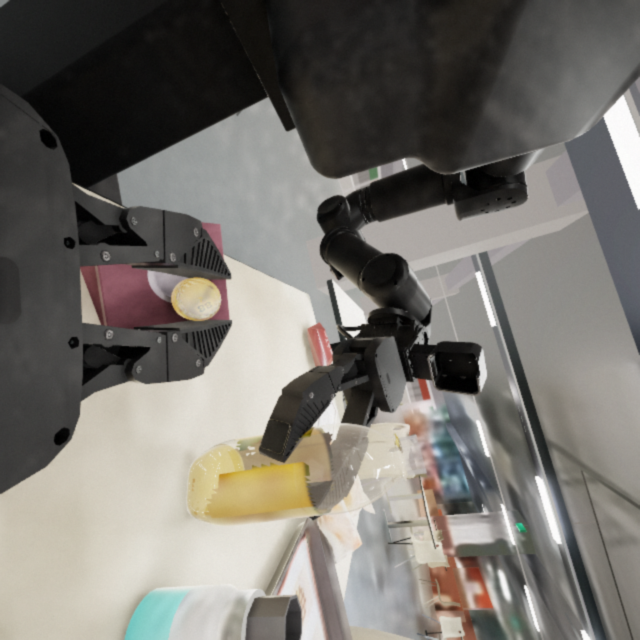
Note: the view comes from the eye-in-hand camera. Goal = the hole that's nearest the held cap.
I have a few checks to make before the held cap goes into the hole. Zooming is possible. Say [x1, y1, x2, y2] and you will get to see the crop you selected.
[120, 210, 270, 360]
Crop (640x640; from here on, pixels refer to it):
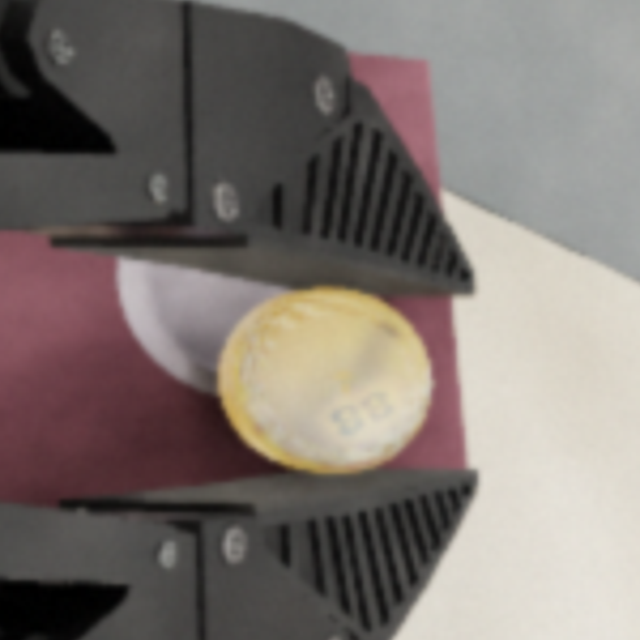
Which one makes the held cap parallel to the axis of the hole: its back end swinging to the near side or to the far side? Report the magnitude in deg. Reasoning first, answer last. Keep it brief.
If it were straight, the held cap would be seen about 17° from end-on
It's seen about 11° from end-on
Its back end leans 17 - 11 = 6° to the near side, so its leading end points to the far side
Answer: far side, 6 deg
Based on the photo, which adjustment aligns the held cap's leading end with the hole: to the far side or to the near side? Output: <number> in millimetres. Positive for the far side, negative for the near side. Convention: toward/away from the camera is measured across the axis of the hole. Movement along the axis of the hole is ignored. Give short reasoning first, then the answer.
Leading end at (318, 380), hole at (251, 285)
Gap along the axis ≈ 13.0 mm
Pushed straight in, it lands at (295, 380)
Its miss has a component of 30.5 px to the far side
Scale that way ≈ 5.98 px/mm
Offset = 30.5 / 5.98 = 5.1 mm
Answer: -5.1
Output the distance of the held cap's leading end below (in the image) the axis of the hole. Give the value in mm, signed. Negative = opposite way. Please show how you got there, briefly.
Leading end at (318, 380), hole at (251, 285)
Gap along the axis ≈ 13.0 mm
Pushed straight in, it lands at (295, 380)
Its miss has a component of 97.4 px toward the bottom of the picture
Scale that way ≈ 5.67 px/mm
Offset = 97.4 / 5.67 = 17.2 mm
Answer: +17.2
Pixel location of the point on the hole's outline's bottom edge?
(264, 378)
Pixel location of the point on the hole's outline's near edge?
(145, 289)
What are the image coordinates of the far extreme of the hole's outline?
(347, 281)
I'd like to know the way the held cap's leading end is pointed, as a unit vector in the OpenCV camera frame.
[-0.57, -0.07, 0.82]
